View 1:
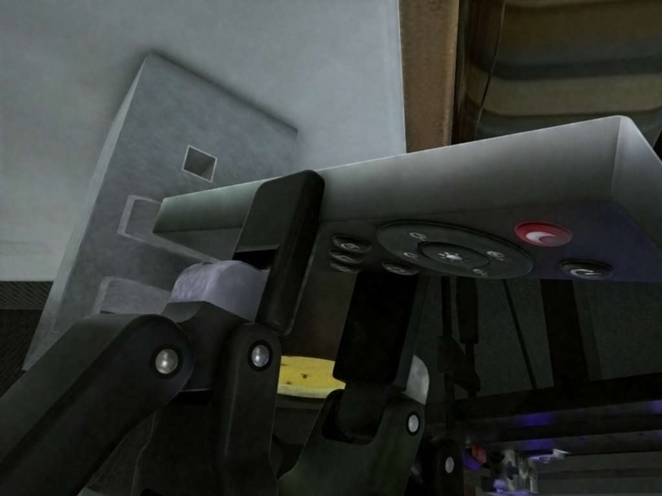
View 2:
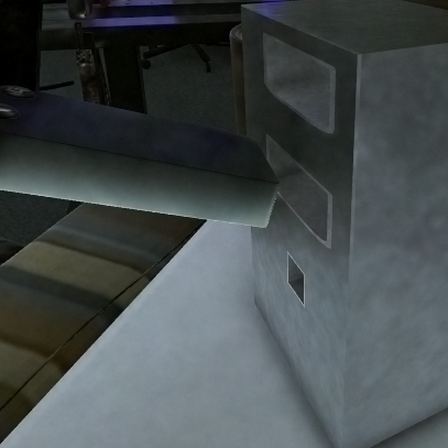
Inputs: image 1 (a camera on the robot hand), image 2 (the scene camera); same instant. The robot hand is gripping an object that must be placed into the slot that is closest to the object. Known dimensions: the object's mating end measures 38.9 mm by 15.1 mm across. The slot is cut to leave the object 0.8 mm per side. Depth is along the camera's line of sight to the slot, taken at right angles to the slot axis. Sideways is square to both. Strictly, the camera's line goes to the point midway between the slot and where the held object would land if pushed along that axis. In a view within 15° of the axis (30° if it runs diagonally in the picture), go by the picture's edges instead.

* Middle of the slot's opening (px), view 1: (183, 233)
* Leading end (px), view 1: (204, 233)
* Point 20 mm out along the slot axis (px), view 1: (204, 210)
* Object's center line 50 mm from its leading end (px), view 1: (285, 228)
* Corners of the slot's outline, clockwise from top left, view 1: (136, 194), (234, 233), (227, 269), (124, 233)
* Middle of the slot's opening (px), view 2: (295, 187)
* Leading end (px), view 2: (260, 180)
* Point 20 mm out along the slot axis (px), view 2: (232, 203)
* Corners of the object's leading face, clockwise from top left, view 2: (255, 137), (282, 184), (266, 234), (243, 177)
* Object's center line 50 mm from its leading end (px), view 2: (84, 148)
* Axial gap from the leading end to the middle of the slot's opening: 0.0092 m
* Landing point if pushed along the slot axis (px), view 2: (288, 174)
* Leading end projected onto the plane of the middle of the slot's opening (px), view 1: (194, 242)

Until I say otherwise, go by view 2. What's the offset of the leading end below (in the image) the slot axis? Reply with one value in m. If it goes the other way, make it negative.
-0.0045

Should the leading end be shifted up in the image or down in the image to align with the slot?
Down

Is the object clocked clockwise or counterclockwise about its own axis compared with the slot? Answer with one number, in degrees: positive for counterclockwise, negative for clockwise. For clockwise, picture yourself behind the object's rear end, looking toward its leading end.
2

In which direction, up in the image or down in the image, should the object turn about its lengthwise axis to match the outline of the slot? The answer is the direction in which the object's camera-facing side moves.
Down

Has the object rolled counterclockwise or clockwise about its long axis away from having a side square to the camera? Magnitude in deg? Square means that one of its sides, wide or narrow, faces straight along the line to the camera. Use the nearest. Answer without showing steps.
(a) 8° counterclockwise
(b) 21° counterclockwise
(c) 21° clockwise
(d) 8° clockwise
c

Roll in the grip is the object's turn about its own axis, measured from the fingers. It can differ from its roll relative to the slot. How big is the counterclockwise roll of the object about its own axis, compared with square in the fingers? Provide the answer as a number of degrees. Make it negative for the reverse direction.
6

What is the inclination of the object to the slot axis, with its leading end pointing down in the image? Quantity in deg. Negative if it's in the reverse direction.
22

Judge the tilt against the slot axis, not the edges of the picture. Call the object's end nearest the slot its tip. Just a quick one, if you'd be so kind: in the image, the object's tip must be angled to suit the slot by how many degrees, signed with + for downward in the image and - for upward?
-22°

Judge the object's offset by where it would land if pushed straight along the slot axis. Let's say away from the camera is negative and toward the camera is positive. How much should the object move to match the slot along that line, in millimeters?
+3.2 mm

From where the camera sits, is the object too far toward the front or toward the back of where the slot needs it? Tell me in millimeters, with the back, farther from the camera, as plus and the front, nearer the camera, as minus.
+3.2 mm
